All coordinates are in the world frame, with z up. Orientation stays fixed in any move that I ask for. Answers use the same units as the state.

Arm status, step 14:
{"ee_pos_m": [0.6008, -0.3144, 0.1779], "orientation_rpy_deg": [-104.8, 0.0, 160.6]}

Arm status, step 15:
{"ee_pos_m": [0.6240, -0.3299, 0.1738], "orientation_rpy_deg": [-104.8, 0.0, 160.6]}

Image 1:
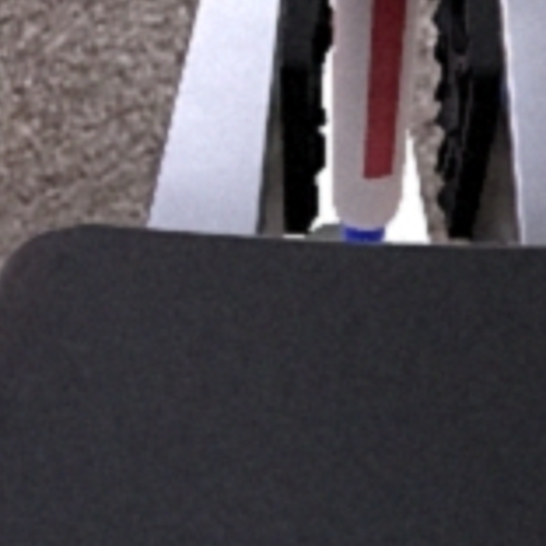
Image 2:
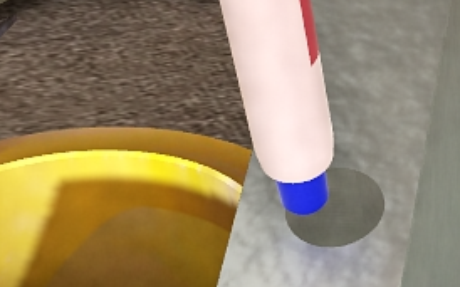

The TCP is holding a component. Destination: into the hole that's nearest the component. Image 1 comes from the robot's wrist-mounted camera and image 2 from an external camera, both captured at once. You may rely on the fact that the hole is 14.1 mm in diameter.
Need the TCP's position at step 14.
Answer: [0.6008, -0.3144, 0.1779]

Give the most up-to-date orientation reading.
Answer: [-104.8, 0.0, 160.6]
